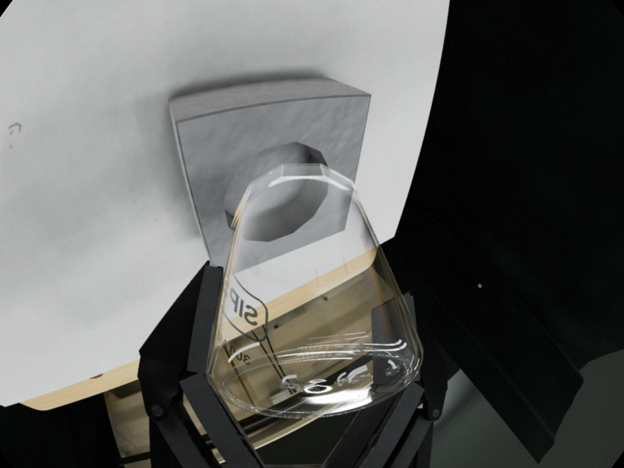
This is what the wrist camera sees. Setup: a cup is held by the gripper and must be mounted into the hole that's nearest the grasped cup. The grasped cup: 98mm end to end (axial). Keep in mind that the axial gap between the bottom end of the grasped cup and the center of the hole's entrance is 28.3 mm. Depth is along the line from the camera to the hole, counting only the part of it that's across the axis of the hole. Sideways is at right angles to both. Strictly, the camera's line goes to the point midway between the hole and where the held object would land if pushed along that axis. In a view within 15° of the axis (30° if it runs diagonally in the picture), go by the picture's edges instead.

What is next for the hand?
Swing the cup's rear end 18.0° right and 22.5° to the far side, pivoting on its leading end. Move the cup 0.6 mm right. Then slide it straight in.
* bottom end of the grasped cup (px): (301, 223)
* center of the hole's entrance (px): (280, 197)
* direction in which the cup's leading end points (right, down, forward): [-0.08, -0.59, 0.81]
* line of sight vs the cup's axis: 33.8°
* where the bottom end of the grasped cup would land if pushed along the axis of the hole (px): (280, 197)
